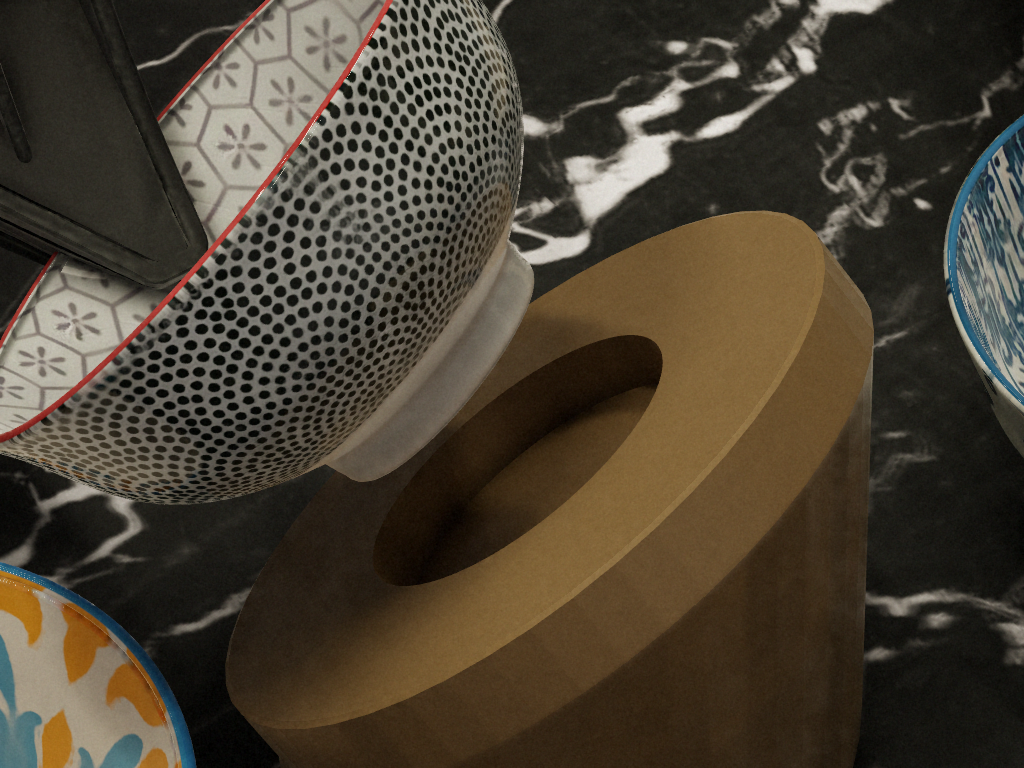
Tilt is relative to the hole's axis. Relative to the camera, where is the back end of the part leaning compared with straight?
Away from the camera

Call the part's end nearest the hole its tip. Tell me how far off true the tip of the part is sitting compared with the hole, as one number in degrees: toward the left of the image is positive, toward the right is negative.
-11°

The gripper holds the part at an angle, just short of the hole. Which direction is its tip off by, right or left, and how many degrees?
Right, 11 degrees
